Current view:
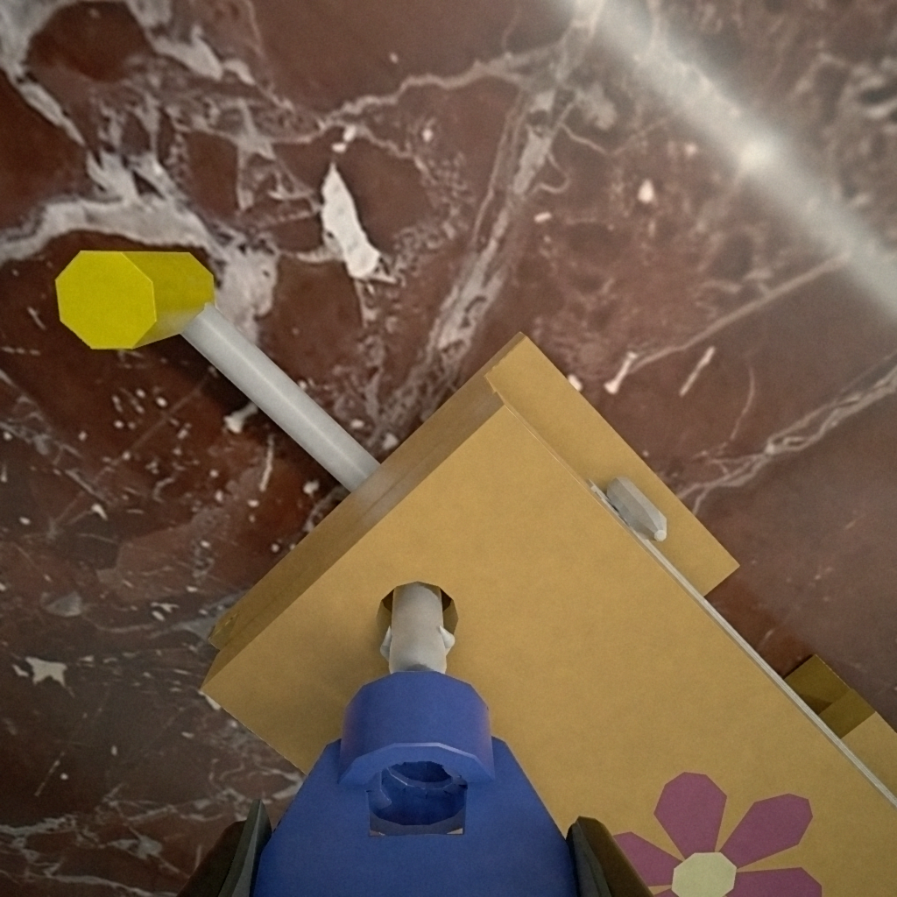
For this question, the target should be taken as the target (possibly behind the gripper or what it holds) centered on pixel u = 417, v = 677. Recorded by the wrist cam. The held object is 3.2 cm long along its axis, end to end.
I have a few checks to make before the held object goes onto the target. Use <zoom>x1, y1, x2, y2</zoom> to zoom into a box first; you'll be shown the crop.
<zoom>240, 577, 560, 897</zoom>
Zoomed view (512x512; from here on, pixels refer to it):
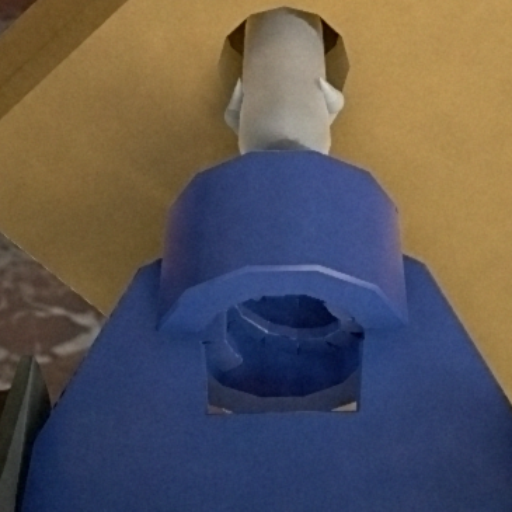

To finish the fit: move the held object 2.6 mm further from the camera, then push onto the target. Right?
No. That move goes the wrong way. Swing the held object's back end 16° nearer to the camera, pivoting on its leading end. Shift the held object 2.6 mm nearer to the camera. Then guide it straight on.
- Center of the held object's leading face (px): [283, 224]
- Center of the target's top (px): [284, 160]
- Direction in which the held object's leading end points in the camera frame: [-0.03, -0.52, 0.85]
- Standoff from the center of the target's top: 6.3 mm
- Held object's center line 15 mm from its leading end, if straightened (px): [283, 341]
